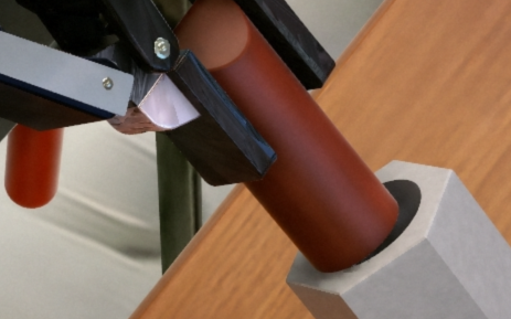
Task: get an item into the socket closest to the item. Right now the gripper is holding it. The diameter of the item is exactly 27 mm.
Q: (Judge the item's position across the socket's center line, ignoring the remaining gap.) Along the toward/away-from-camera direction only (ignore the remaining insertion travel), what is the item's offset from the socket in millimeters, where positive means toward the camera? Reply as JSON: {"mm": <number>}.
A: {"mm": 2.2}
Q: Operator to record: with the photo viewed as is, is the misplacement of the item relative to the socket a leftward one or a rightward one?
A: Leftward
